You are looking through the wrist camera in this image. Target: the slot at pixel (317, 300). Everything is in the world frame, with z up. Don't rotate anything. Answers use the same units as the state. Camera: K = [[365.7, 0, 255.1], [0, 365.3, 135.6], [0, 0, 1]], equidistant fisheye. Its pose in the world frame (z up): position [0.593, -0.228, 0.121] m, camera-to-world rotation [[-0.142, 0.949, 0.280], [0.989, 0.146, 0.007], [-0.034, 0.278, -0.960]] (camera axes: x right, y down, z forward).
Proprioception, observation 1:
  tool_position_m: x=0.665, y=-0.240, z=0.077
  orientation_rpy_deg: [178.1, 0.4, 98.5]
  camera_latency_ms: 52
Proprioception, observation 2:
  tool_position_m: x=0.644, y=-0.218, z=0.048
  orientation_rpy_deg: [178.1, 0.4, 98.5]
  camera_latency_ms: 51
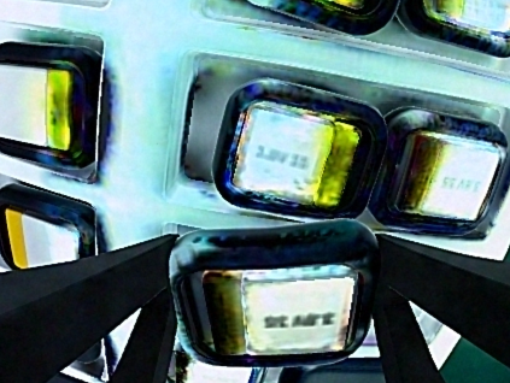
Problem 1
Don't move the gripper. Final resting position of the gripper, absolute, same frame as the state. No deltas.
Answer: x=0.644, y=-0.218, z=0.048
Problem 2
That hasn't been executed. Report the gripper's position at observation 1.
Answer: x=0.665, y=-0.240, z=0.077
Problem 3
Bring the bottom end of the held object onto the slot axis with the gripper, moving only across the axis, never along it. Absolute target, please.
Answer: x=0.672, y=-0.197, z=0.048
